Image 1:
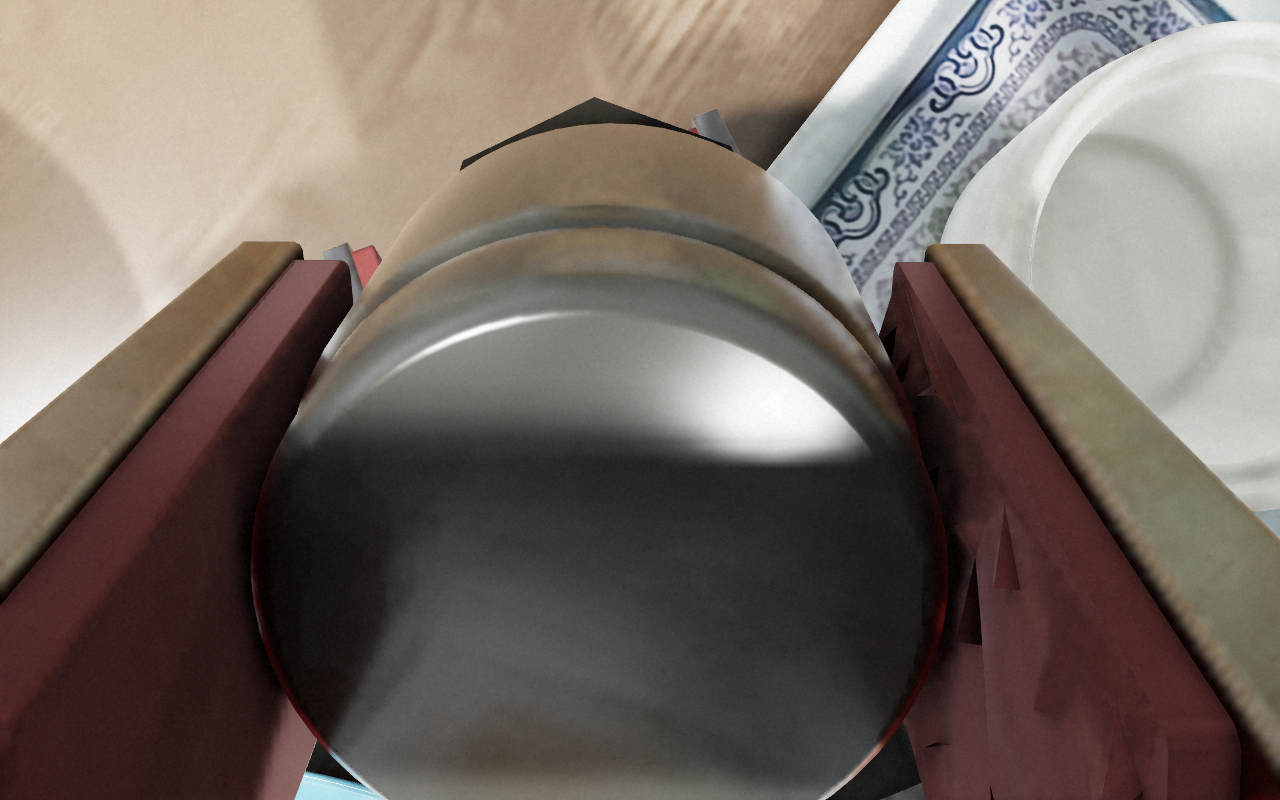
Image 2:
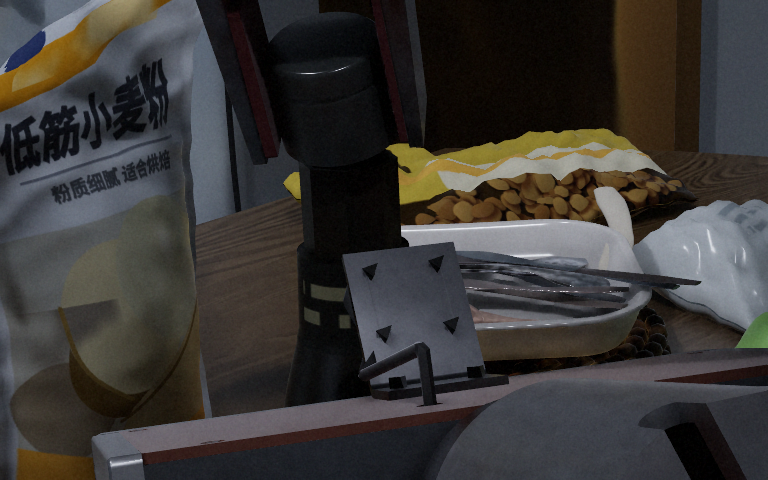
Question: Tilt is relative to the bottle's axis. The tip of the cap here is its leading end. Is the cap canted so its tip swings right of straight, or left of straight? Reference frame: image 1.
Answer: Right

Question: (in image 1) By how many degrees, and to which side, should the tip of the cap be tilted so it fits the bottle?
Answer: 5.2° to the left

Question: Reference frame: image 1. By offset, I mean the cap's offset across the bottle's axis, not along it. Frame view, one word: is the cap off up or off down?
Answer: down

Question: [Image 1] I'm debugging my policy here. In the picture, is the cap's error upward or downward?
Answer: Downward

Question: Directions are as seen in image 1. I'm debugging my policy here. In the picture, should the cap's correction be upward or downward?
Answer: Upward

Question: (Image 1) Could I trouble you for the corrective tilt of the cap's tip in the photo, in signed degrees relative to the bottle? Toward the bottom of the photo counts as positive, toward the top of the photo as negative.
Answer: +20.6°

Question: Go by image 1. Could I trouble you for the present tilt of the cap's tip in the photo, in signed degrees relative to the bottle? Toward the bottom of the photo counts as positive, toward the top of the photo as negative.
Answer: -20.6°
